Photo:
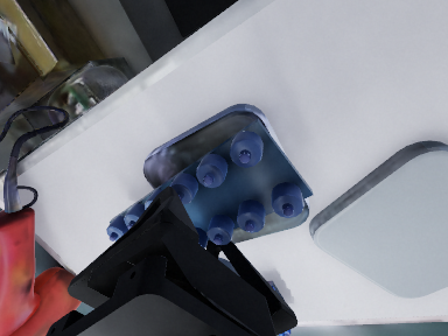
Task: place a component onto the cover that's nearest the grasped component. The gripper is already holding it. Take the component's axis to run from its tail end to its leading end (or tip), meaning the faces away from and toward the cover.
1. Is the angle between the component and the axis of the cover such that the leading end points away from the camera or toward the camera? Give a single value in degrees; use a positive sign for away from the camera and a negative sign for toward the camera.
-0.9

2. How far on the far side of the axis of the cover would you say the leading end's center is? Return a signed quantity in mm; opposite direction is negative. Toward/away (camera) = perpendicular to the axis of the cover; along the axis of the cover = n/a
10.2

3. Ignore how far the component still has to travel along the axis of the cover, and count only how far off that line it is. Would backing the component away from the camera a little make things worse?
Yes

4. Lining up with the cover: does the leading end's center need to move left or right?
Right

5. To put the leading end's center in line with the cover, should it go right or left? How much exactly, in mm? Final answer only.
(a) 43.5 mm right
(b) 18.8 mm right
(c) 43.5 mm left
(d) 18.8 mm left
b

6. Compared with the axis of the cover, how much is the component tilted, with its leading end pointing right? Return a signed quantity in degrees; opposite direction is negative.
1.9

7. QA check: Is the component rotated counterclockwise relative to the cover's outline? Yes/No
Yes

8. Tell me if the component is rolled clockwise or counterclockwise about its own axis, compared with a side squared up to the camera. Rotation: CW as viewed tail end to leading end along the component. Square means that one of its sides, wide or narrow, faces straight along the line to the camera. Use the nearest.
Clockwise

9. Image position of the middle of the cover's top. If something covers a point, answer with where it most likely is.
(222, 192)

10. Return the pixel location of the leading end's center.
(194, 206)

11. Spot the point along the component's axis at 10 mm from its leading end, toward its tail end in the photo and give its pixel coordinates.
(190, 214)

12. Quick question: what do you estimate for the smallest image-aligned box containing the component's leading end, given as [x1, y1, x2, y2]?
[112, 118, 312, 259]

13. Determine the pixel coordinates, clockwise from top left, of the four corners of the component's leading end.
(112, 218), (258, 118), (312, 189), (155, 259)

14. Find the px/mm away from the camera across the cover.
0.9

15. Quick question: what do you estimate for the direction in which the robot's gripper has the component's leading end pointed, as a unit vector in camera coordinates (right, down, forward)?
[0.26, -0.46, 0.85]

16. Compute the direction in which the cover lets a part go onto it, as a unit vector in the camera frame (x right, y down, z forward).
[0.22, -0.46, 0.86]

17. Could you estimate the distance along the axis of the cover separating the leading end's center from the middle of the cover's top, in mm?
16.4 mm

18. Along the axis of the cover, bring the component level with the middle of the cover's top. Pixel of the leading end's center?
(198, 194)
